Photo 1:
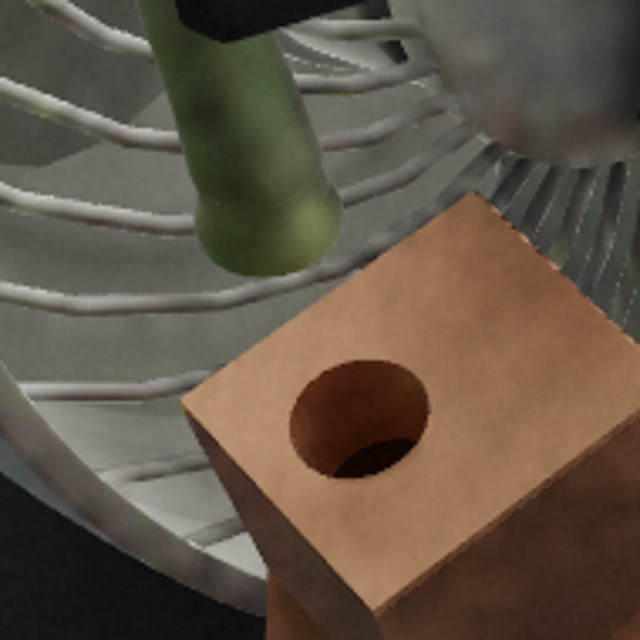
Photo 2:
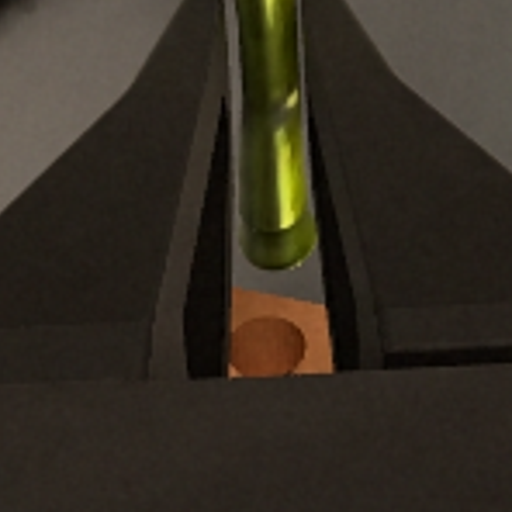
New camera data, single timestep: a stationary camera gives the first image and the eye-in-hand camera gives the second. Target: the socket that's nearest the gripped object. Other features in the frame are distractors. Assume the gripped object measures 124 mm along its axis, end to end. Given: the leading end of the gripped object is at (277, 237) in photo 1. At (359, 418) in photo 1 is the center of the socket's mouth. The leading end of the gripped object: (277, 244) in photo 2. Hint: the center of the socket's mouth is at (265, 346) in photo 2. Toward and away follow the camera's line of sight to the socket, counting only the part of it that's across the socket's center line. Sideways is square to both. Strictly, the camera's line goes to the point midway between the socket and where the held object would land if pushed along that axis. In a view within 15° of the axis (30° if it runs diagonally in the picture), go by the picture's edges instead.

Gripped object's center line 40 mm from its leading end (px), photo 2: (258, 18)
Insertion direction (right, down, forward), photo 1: [0.05, 0.46, 0.89]
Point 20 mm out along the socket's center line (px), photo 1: (301, 279)
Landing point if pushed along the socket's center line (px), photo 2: (285, 354)
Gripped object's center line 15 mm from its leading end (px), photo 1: (236, 96)
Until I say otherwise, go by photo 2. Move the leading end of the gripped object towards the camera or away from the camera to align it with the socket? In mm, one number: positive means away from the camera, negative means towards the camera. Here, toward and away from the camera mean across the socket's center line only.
2
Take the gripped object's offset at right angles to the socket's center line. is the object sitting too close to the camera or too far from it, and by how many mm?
too close to the camera, 2 mm
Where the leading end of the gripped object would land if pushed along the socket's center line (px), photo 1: (342, 391)
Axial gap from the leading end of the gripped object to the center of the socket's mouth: 22 mm
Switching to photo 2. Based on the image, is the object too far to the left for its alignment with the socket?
No
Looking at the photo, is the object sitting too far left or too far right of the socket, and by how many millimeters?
Too far right, 3 mm
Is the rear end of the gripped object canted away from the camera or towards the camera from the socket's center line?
Towards
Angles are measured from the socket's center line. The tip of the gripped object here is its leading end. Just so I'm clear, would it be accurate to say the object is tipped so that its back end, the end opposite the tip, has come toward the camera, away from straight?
Yes
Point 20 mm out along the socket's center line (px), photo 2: (256, 246)
